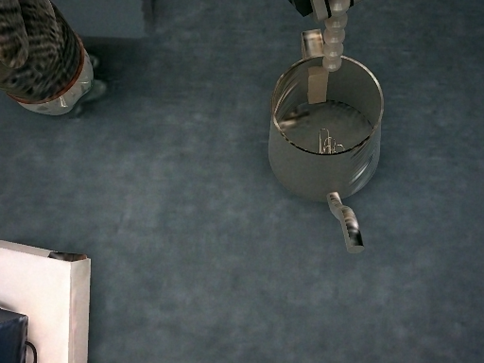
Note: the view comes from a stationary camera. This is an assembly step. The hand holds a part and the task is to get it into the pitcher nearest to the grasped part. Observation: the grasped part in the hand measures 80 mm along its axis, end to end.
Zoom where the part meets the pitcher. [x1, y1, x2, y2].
[170, 0, 460, 290]
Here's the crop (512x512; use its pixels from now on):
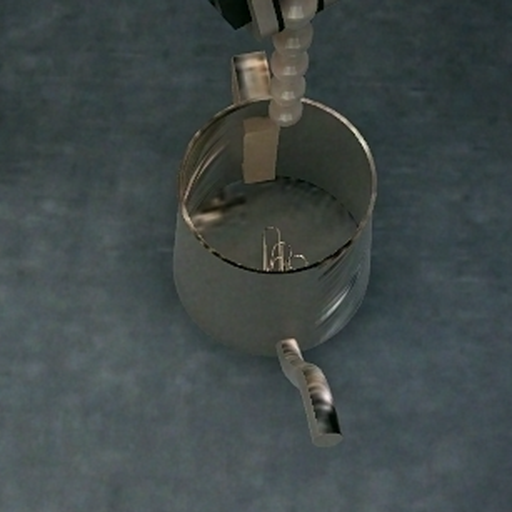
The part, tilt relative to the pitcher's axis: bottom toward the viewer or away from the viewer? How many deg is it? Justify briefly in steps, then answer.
Bottom at (285, 111)
50 mm back along its center line: (292, 36)
If it were straight, that would be at (292, 18)
The difference has a component of 17.7 px toward the viewer
At about 3.16 px/mm, that's 17.7 / 3.16 = 5.6 mm
Its top leans asin(5.6 / 50) = 6° that way, so its bottom points away from the viewer
Final answer: 6° away
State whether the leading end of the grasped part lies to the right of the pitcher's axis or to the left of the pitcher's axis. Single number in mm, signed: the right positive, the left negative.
1.4
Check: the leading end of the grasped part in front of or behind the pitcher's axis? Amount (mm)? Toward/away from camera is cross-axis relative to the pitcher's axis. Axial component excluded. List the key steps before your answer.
Bottom at (285, 111), pitcher at (275, 182)
Gap along the axis ≈ 1.0 mm
Pushed straight in, it lands at (285, 113)
Its miss has a component of 69.0 px away from the viewer
Scale that way ≈ 2.77 px/mm
Offset = 69.0 / 2.77 = 24.9 mm
Final answer: 24.9 mm behind
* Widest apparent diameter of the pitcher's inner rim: 190 px
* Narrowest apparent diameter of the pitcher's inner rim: 171 px
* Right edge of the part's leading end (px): (302, 112)
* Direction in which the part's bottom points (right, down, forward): [0.14, 0.18, 0.97]
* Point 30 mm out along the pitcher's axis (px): (278, 136)
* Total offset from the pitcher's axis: 25.0 mm
